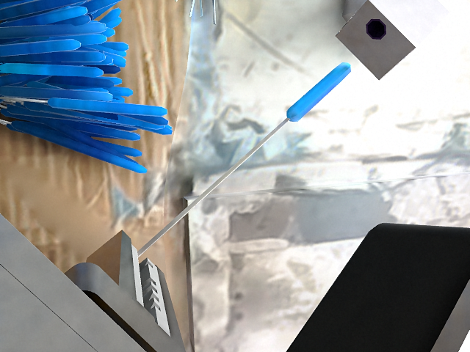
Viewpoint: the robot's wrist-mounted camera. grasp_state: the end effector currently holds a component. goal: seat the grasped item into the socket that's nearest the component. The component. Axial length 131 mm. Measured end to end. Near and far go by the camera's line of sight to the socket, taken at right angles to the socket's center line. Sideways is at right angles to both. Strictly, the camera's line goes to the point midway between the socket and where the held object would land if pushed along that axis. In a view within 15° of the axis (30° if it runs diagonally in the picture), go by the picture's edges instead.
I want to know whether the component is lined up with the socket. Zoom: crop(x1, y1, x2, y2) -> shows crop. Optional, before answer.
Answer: crop(310, 0, 440, 130)
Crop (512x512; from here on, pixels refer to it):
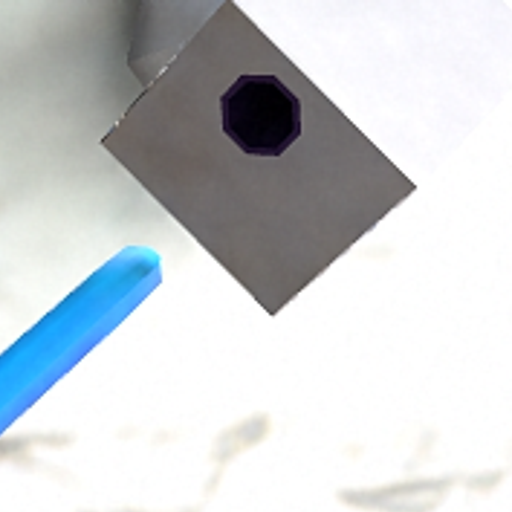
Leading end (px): [149, 260]
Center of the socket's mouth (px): [260, 115]
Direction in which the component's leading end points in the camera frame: [0.61, -0.56, 0.56]
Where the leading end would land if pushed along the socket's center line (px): [278, 139]
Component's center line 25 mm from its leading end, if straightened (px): [28, 372]
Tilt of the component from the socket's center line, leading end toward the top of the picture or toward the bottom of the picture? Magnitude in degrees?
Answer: Down, 1 degree
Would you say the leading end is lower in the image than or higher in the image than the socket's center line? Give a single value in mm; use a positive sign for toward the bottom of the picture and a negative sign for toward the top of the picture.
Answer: +3.4
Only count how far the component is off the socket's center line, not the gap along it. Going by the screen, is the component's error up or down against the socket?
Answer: The error is down on the screen.
